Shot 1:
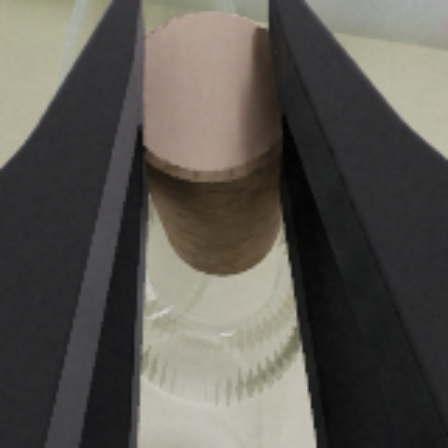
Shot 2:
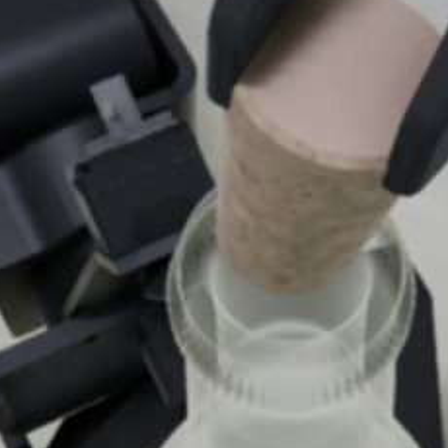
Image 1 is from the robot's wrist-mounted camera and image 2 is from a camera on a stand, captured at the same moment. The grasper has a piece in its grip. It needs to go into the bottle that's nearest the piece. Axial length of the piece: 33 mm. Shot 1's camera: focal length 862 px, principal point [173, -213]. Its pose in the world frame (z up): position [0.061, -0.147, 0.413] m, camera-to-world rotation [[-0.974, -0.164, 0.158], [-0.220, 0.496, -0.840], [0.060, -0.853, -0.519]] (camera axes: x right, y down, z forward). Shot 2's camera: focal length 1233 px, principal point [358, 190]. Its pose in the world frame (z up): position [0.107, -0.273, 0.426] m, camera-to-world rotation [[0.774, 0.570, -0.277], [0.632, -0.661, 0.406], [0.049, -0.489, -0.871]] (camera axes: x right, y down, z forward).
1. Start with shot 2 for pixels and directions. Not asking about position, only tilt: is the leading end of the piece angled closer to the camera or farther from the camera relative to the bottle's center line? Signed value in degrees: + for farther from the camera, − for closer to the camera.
-2
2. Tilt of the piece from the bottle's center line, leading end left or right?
left
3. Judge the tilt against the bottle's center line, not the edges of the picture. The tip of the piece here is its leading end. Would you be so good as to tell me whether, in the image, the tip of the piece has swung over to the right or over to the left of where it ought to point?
It has swung 10° over to the left.
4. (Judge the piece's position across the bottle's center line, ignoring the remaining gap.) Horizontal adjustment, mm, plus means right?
1 mm
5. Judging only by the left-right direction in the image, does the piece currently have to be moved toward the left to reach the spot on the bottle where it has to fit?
No
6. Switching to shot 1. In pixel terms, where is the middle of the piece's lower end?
[222, 217]
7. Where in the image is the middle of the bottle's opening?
[214, 241]
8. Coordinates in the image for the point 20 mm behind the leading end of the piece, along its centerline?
[214, 144]
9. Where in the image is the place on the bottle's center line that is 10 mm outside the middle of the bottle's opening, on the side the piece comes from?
[220, 200]
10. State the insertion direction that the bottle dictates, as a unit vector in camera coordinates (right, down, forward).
[-0.06, 0.85, 0.52]
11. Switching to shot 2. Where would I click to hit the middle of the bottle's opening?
[291, 255]
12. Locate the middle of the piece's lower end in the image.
[285, 235]
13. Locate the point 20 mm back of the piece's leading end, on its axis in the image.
[319, 141]
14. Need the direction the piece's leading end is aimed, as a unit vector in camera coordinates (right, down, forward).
[-0.23, 0.52, 0.82]
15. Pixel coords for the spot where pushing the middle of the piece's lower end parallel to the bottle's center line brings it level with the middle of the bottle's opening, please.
[285, 255]
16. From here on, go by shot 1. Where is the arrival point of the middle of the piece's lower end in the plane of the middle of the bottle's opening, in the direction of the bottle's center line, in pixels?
[218, 239]
